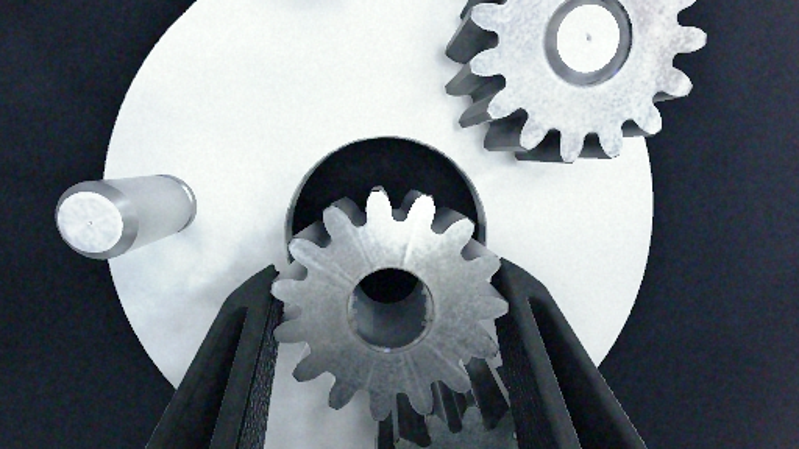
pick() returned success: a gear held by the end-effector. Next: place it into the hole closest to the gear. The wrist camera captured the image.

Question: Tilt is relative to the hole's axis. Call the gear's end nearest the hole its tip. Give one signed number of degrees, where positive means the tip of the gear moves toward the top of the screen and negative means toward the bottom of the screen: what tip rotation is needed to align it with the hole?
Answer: 3.6
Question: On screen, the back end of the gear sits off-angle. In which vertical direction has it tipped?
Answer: Up
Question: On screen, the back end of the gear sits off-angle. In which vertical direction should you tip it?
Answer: Down
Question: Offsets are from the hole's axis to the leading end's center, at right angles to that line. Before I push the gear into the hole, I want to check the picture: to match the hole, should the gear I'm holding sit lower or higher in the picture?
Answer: higher
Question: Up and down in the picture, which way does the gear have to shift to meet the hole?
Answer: Up
